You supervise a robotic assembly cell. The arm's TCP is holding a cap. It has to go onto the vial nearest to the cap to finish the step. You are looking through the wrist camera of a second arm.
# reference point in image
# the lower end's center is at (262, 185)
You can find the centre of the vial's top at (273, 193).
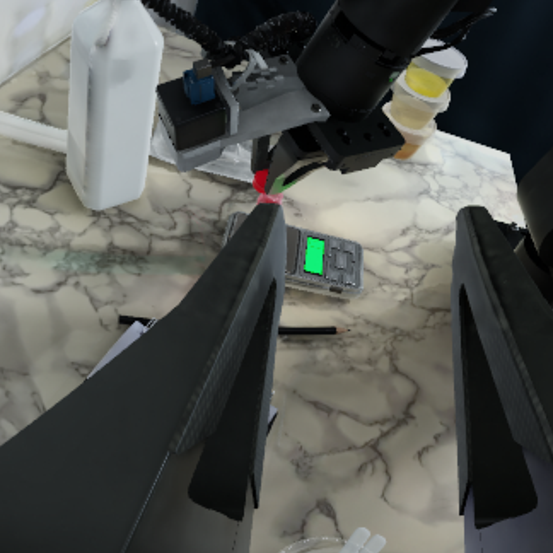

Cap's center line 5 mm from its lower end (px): (264, 181)
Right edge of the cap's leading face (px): (272, 189)
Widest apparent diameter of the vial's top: 21 px
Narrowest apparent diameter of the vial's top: 14 px
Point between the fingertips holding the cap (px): (264, 181)
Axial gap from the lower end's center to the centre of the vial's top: 3.7 mm
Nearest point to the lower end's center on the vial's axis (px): (274, 189)
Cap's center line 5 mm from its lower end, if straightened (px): (264, 180)
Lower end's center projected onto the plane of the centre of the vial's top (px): (261, 188)
